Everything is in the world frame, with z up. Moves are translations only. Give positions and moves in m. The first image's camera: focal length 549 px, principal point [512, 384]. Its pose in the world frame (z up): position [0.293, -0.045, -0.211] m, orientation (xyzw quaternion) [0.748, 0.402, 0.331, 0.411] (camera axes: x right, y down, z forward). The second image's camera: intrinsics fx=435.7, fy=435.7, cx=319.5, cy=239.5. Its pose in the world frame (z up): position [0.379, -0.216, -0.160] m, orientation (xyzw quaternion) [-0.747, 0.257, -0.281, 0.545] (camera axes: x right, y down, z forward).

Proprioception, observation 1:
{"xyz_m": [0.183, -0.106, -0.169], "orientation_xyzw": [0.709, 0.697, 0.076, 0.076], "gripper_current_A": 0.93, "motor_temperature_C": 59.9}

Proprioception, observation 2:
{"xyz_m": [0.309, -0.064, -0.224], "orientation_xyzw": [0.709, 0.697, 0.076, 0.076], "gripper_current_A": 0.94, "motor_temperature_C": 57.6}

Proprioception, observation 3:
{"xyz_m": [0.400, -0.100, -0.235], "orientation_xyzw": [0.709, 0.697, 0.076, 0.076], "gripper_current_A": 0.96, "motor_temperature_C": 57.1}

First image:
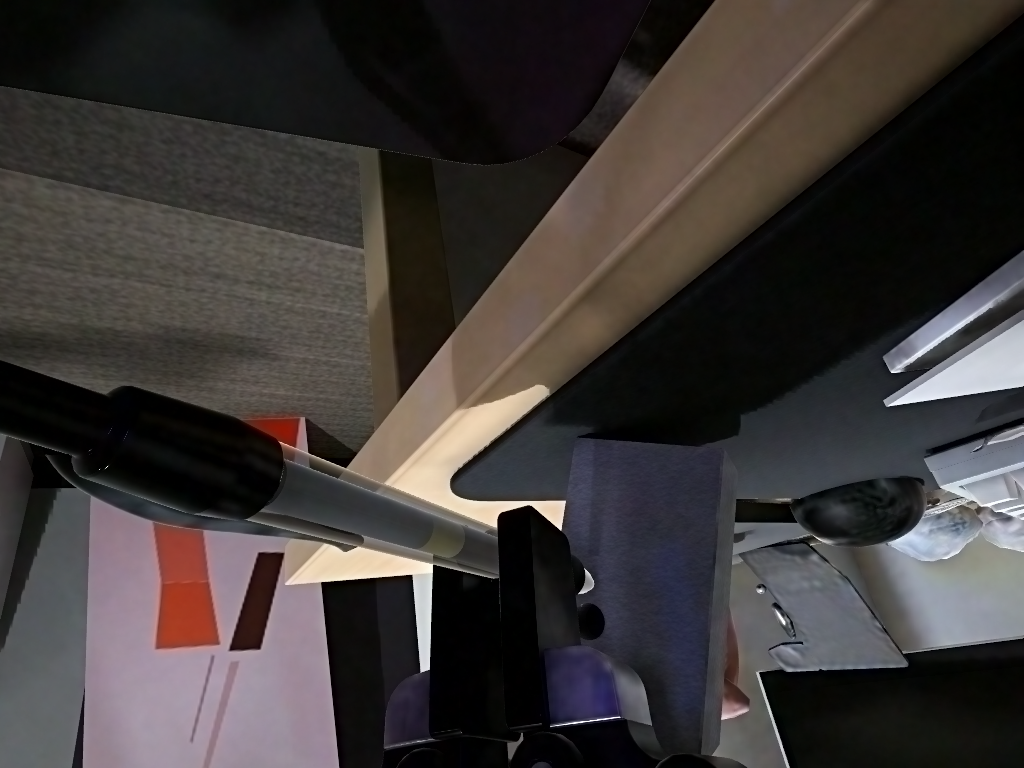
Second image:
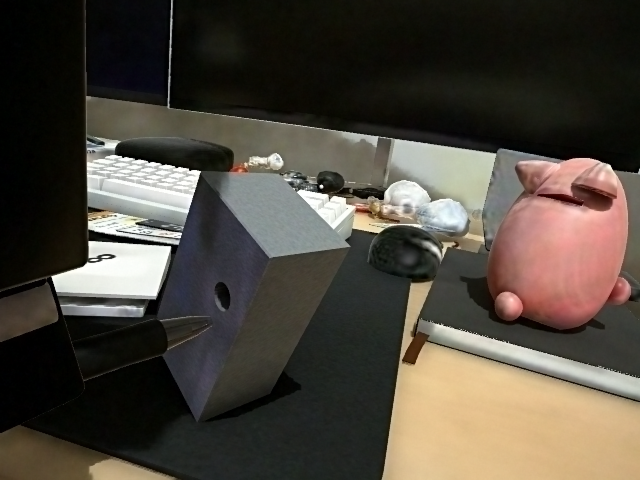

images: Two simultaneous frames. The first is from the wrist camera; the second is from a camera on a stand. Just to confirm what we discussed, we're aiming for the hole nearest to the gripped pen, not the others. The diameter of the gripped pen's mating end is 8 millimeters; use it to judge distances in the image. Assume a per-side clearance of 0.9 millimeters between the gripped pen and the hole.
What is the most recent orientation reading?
[0.709, 0.697, 0.076, 0.076]
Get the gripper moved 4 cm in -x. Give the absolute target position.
[0.360, -0.100, -0.235]
